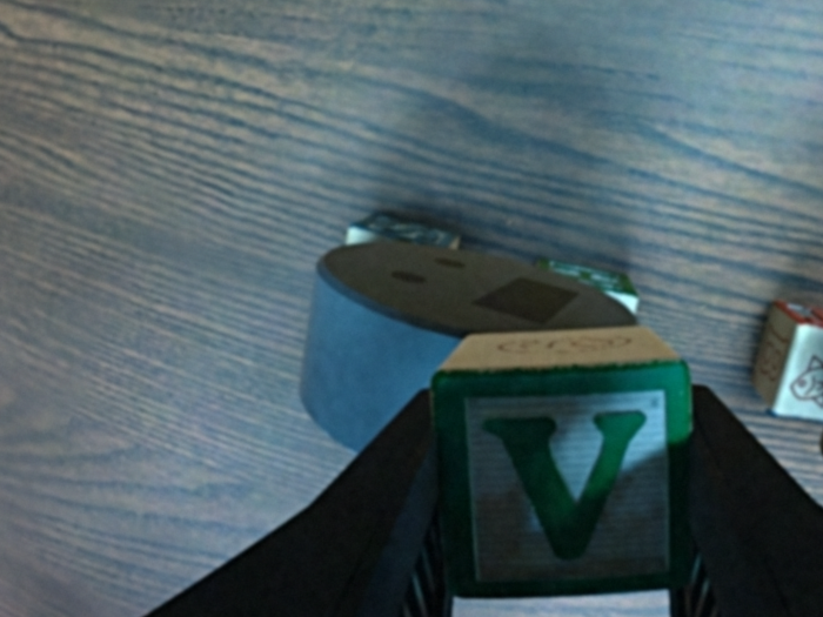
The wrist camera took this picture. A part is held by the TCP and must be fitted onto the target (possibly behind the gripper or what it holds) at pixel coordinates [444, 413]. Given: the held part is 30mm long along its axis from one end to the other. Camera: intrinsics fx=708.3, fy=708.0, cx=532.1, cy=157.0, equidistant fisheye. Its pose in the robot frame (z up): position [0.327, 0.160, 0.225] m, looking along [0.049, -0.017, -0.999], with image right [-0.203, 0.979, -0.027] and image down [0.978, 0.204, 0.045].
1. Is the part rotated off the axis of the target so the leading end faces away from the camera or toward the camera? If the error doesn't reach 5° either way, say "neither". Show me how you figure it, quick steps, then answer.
Leading end at (562, 423)
30 mm back along its center line: (565, 490)
If it were straight, that would be at (565, 525)
The difference has a component of 33.7 px toward the camera
At about 7.35 px/mm, that's 33.7 / 7.35 = 4.6 mm
Its tail end leans asin(4.6 / 30) = 9° that way, so its leading end points away from the camera
Final answer: away

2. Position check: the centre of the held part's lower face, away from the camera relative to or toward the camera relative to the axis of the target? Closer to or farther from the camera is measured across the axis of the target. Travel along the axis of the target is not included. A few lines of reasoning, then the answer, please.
Leading end at (562, 423), target at (444, 413)
Gap along the axis ≈ 19.8 mm
Pushed straight on, it lands at (560, 379)
Its miss has a component of 54.4 px toward the camera
Scale that way ≈ 4.99 px/mm
Offset = 54.4 / 4.99 = 10.9 mm
Final answer: toward

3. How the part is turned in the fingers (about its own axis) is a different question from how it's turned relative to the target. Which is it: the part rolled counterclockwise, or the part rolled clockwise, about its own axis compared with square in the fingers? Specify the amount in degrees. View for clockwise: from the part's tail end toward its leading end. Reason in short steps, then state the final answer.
Across its leading end, its midline runs from (466, 426) to (657, 416)
Square in the fingers, that would run from (466, 423) to (657, 420)
So it's rolled about 2° counterclockwise
Final answer: 2° counterclockwise

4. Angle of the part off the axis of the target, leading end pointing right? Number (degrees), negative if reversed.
2

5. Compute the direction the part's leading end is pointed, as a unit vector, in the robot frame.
[0.15, 0.03, -0.99]

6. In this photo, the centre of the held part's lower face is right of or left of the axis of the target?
right

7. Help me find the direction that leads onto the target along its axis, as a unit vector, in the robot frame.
[0.00, 0.00, -1.00]

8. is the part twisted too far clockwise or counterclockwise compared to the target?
counterclockwise

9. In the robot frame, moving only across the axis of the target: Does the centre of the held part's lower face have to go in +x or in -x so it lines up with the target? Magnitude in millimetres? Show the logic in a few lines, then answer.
Move right ≈ -19.7 mm, along [-0.03, 1.00, 0.00]
Move away from the camera ≈ 10.9 mm, along [1.00, 0.03, 0.00]
x: -19.7 × -0.03 + 10.9 × 1.0 = 11.5 mm
Final answer: 11.5 mm +x
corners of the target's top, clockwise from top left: (412, 322), (507, 343), (474, 494), (386, 474)
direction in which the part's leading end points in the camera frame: [0.03, 0.11, 0.99]
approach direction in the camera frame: [0.03, -0.04, 1.00]
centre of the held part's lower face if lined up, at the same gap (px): (426, 460)
